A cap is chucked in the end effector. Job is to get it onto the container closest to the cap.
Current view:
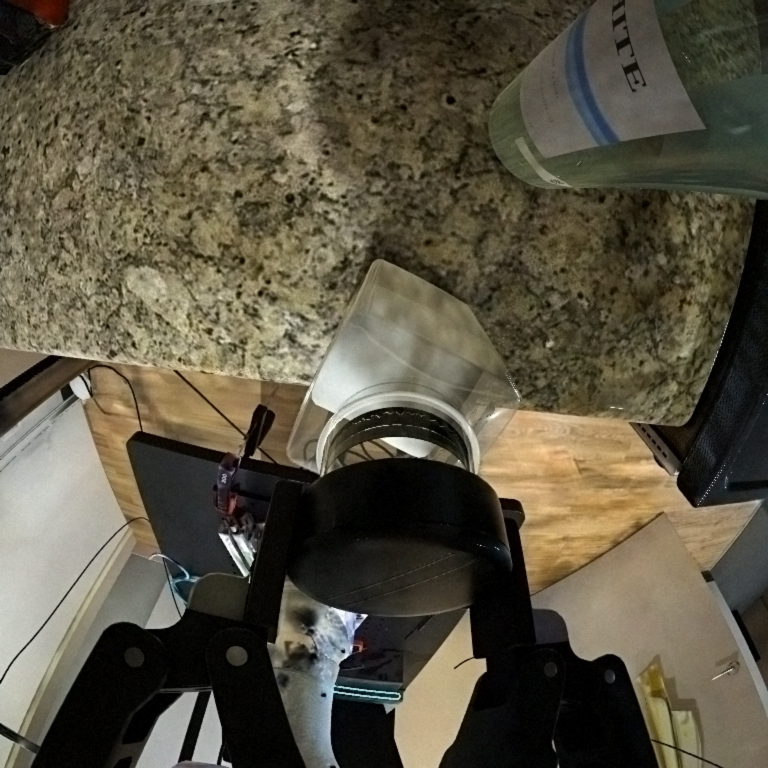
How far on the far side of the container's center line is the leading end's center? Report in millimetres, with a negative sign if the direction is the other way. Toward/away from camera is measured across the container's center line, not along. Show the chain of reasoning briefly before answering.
Leading end at (399, 521), container at (397, 497)
Gap along the axis ≈ 13.3 mm
Pushed straight on, it lands at (399, 488)
Its miss has a component of 9.5 px closer to the camera
Scale that way ≈ 2.37 px/mm
Offset = 9.5 / 2.37 = 4.0 mm
Answer: -4.0
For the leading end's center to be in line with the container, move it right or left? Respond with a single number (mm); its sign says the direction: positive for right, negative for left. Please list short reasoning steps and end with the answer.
Leading end at (399, 521), container at (397, 497)
Gap along the axis ≈ 13.3 mm
Pushed straight on, it lands at (399, 488)
Its miss has a component of 2.2 px right
Scale that way ≈ 3.34 px/mm
Offset = 2.2 / 3.34 = 0.7 mm
Answer: -0.7
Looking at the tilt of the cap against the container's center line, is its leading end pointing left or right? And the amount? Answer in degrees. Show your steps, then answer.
Leading end at (399, 521)
10 mm back along its center line: (399, 554)
If it were straight, that would be at (398, 550)
The difference has a component of 0.8 px right
At about 3.97 px/mm, that's 0.8 / 3.97 = 0.2 mm
Its rear end leans asin(0.2 / 10) = 1° that way, so its leading end points left
Answer: 1 degree left
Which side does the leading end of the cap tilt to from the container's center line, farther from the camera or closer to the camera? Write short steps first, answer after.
Leading end at (399, 521)
10 mm back along its center line: (399, 554)
If it were straight, that would be at (398, 550)
The difference has a component of 4.3 px farther from the camera
At about 2.32 px/mm, that's 4.3 / 2.32 = 1.9 mm
Its rear end leans asin(1.9 / 10) = 11° that way, so its leading end points closer to the camera
Answer: Closer
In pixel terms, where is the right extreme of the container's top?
(476, 497)
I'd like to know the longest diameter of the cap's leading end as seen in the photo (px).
202
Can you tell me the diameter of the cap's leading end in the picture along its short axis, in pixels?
107
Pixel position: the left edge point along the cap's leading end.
(299, 518)
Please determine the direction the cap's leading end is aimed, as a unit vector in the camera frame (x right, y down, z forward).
[0.02, -0.61, 0.79]
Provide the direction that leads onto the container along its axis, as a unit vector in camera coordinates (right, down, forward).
[0.04, -0.46, 0.89]
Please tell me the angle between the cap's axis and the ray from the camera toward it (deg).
59
